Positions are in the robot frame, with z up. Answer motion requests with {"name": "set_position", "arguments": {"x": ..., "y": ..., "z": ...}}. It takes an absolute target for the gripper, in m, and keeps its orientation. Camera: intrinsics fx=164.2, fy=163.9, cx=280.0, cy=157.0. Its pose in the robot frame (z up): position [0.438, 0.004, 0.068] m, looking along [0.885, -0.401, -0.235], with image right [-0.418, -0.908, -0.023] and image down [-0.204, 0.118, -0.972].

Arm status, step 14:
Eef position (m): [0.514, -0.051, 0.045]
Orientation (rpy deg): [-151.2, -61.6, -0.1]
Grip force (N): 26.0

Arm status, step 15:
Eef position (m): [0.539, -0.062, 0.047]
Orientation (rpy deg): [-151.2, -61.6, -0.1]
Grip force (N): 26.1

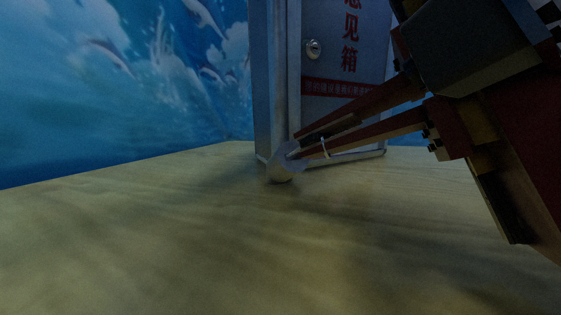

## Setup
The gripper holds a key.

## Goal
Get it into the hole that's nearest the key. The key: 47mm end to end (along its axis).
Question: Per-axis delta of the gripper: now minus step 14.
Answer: [0.025, -0.011, 0.002]
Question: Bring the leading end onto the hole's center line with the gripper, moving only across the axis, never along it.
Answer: {"name": "set_position", "arguments": {"x": 0.539, "y": -0.070, "z": 0.047}}
